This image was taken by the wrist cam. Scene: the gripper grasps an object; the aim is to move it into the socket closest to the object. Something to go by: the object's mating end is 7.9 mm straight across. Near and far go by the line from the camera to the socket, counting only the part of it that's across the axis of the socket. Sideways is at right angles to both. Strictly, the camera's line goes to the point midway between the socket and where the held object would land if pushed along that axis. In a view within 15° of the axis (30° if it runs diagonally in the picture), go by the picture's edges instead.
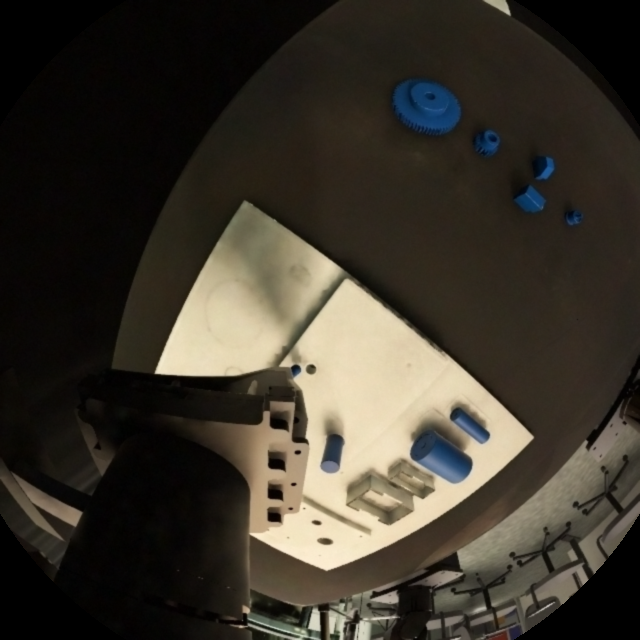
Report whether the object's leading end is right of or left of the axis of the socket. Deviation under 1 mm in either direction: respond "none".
left
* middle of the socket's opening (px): (310, 369)
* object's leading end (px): (296, 368)
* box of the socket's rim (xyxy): [305, 364, 316, 374]
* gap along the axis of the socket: 6.7 mm
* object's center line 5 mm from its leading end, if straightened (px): (295, 371)
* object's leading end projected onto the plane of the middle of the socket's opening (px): (298, 365)
